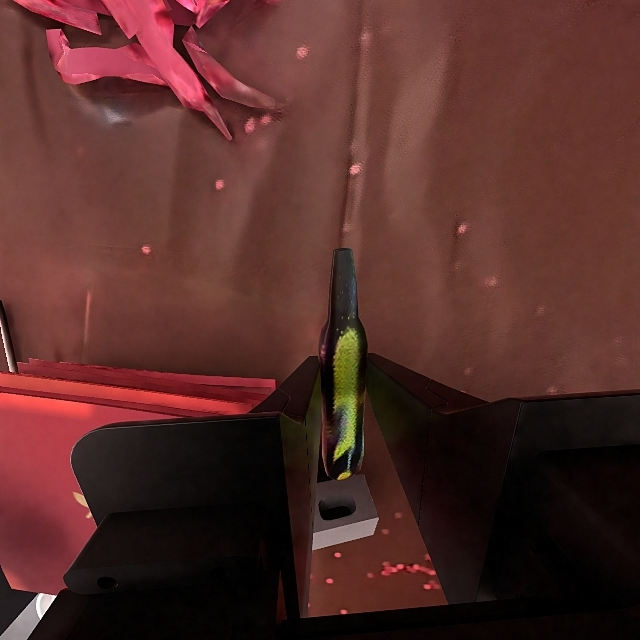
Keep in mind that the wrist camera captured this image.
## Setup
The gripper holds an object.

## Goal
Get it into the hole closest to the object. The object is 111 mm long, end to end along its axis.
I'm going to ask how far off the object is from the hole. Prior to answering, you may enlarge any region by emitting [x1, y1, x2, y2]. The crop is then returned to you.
[230, 360, 440, 570]
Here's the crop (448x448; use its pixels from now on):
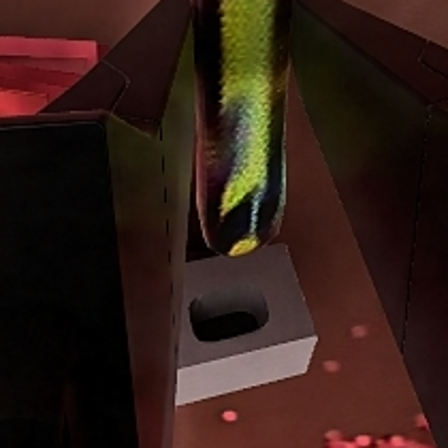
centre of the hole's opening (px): (228, 311)
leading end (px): (240, 245)
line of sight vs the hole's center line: 23°
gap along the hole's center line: 34 mm
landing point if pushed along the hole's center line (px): (230, 313)
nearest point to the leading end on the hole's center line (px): (238, 243)
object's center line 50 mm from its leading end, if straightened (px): (262, 101)
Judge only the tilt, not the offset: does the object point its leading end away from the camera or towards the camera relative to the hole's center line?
towards
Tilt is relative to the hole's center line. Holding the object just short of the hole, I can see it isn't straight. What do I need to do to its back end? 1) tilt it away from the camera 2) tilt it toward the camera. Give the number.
2
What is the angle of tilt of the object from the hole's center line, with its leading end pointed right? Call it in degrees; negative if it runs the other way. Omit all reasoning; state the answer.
5
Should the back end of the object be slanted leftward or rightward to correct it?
It should be slanted rightward.
